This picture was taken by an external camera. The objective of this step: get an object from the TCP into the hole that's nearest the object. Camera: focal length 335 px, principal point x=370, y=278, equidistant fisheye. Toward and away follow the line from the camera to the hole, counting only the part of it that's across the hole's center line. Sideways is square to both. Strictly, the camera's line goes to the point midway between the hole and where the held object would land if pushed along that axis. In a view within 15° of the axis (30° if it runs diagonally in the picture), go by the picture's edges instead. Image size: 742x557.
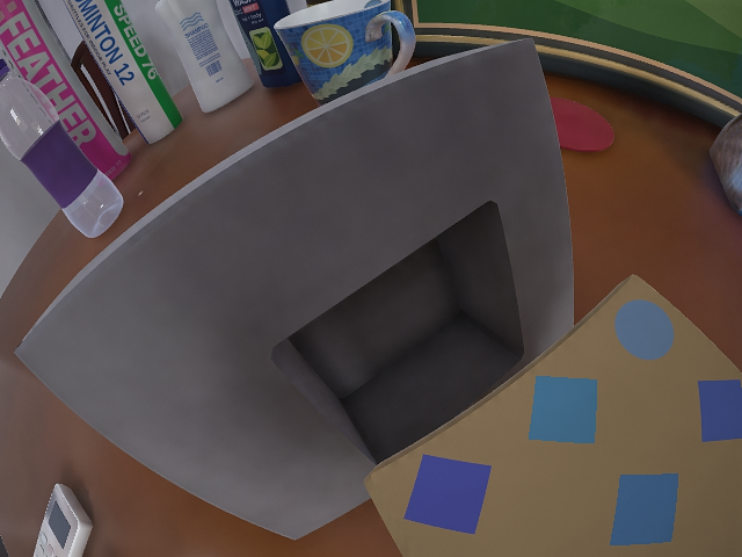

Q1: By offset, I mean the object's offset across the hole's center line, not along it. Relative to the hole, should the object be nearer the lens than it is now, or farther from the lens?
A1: Nearer

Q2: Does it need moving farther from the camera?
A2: No.

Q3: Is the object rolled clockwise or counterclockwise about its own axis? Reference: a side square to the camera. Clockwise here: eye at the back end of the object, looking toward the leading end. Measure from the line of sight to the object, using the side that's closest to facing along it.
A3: Clockwise

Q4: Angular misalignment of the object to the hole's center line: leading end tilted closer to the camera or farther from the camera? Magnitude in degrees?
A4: Closer, 12 degrees
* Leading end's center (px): x=511, y=416
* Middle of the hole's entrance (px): x=433, y=358
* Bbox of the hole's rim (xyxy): [264, 196, 524, 469]
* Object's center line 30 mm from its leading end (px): x=597, y=527
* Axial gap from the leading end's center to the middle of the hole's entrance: 2.11 cm
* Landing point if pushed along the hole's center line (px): x=451, y=363
